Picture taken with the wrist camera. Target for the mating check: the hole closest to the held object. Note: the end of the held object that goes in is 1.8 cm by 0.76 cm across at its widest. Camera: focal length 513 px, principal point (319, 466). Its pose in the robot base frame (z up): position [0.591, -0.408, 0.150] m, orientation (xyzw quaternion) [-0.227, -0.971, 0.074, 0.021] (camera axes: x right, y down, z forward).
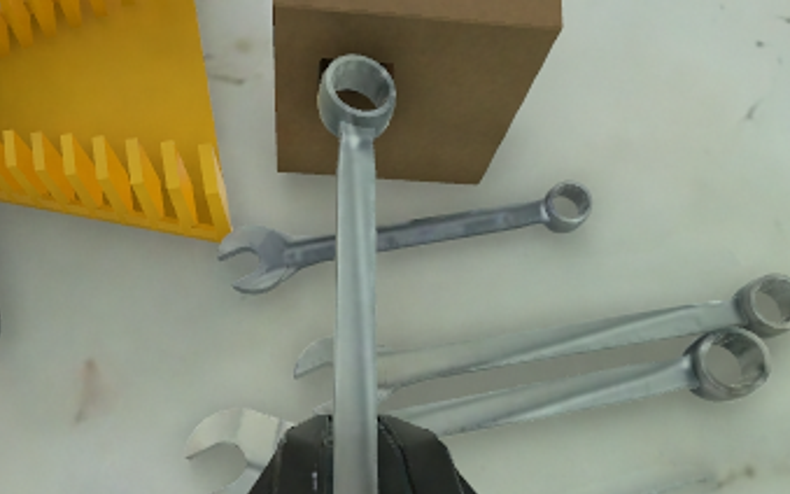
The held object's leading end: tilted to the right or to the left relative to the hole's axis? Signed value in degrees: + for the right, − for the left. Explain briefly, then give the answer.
Leading end at (356, 68)
50 mm back along its center line: (355, 256)
If it were straight, that would be at (353, 262)
The difference has a component of 1.0 px to the right
At about 4.52 px/mm, that's 1.0 / 4.52 = 0.2 mm
Its tail end leans asin(0.2 / 50) = 0° that way
Answer: 0

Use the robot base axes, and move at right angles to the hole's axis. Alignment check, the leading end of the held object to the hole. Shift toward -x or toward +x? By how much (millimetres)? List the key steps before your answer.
Move to the right ≈ -0.3 mm, along [-0.88, 0.46, 0.07]
Move away from the viewer ≈ 6.2 mm, along [-0.06, 0.03, -1.00]
x: -0.3 × -0.88 + 6.2 × -0.06 = -0.1 mm
Answer: 0.1 mm -x

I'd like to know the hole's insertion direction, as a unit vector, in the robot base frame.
[-0.47, -0.89, 0.00]

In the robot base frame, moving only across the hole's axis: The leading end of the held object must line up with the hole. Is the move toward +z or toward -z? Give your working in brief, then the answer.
Move to the right ≈ -0.3 mm, along [-0.88, 0.46, 0.07]
Move away from the viewer ≈ 6.2 mm, along [-0.06, 0.03, -1.00]
z: -0.3 × 0.07 + 6.2 × -1.0 = -6.2 mm
Answer: -z

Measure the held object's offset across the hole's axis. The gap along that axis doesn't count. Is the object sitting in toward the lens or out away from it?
in

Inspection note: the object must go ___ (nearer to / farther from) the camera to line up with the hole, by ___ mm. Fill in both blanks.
Farther from, 6.2 mm

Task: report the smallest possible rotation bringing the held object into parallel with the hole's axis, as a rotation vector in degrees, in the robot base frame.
[-2, 1, 0]

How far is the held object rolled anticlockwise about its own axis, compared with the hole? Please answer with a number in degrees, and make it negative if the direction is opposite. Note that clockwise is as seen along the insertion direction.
-8

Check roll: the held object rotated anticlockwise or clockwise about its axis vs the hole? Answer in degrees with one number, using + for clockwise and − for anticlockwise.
8

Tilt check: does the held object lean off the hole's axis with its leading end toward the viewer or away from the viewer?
away

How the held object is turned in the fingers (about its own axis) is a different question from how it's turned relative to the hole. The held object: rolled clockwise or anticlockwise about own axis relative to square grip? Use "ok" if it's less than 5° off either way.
clockwise

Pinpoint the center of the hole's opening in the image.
(355, 77)

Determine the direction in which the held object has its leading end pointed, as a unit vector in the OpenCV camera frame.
[0.02, -0.98, 0.20]

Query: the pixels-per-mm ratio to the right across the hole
4.0

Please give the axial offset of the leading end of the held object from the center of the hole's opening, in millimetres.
3.9

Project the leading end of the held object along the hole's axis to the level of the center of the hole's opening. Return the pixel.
(357, 54)

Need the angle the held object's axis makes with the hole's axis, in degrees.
2

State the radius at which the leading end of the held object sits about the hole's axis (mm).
6.2
